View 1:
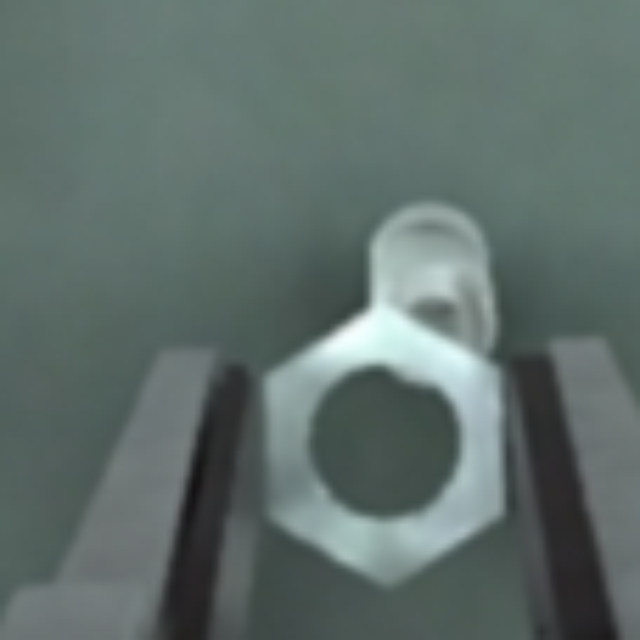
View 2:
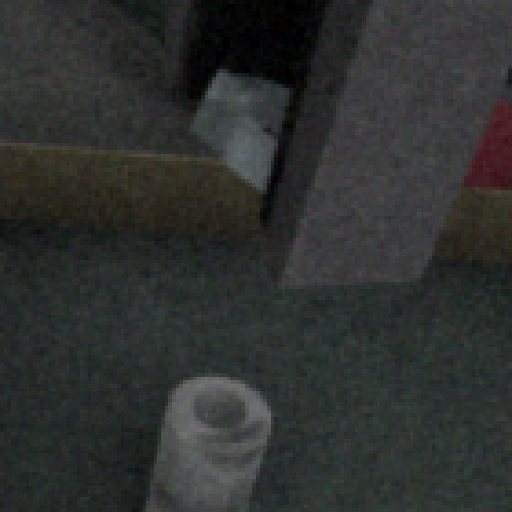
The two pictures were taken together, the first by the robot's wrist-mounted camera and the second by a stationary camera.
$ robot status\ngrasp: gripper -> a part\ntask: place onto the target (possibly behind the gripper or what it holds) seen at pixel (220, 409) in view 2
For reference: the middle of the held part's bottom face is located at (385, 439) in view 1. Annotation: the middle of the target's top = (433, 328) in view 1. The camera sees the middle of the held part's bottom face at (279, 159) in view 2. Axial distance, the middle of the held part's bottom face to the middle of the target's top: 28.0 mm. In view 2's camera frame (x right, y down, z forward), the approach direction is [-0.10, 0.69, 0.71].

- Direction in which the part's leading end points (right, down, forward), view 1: [0.02, 0.21, 0.98]
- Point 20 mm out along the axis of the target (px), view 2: (256, 258)
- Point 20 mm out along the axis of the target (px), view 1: (440, 423)
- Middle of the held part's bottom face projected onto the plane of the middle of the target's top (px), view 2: (228, 378)
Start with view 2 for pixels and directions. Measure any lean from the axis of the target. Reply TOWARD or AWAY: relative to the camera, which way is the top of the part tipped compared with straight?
AWAY
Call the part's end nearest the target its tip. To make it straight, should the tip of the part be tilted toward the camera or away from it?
The tip should be tilted 10° away from the camera.
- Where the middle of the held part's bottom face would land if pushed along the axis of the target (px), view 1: (384, 303)
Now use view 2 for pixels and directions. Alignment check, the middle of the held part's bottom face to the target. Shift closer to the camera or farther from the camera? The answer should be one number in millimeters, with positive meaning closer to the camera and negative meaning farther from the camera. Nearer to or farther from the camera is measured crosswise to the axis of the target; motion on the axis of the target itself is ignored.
4.9
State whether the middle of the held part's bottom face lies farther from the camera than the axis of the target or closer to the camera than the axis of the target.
Farther
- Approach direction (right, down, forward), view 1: [0.00, -0.13, 0.99]
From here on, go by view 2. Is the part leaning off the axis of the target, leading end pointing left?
Yes
